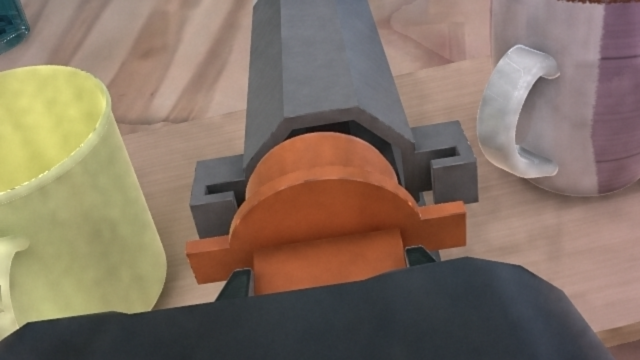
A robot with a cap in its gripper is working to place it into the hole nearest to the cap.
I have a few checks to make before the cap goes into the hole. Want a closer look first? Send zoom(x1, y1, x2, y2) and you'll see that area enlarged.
zoom(130, 0, 480, 350)
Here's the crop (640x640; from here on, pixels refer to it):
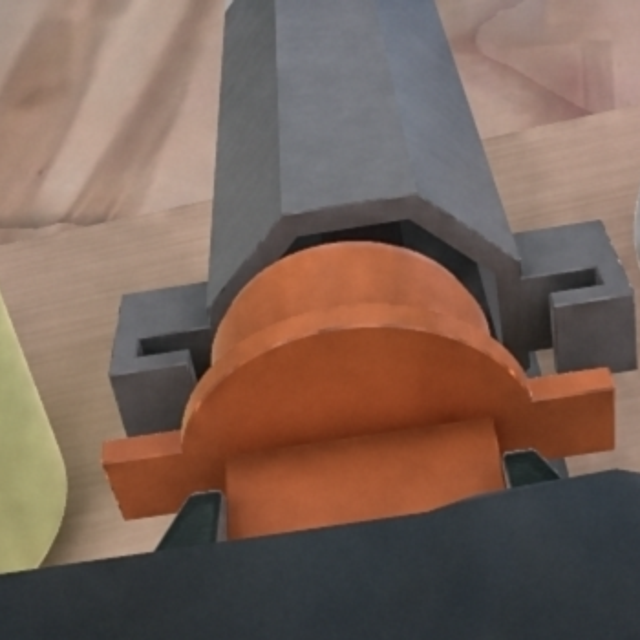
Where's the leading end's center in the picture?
(349, 339)
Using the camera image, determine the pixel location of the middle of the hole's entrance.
(372, 340)
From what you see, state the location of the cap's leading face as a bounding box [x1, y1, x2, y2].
[218, 237, 478, 428]
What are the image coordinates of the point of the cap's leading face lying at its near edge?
(336, 238)
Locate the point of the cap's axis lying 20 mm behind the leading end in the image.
(361, 445)
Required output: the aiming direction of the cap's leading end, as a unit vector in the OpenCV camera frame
[-0.07, -0.68, 0.73]
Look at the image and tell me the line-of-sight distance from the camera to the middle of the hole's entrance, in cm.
20.6 cm
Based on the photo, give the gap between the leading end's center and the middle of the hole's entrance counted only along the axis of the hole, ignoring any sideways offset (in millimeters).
16.2
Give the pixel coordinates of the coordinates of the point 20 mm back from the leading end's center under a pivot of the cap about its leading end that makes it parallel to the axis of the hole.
(358, 425)
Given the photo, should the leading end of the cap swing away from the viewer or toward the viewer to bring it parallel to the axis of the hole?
away
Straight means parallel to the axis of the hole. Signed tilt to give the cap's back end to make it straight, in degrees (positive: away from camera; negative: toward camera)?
-10°
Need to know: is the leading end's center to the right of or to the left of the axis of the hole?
left
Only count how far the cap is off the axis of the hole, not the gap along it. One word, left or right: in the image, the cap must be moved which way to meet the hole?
right
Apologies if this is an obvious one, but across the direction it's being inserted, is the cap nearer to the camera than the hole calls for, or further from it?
nearer
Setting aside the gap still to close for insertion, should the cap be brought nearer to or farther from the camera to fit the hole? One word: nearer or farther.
farther
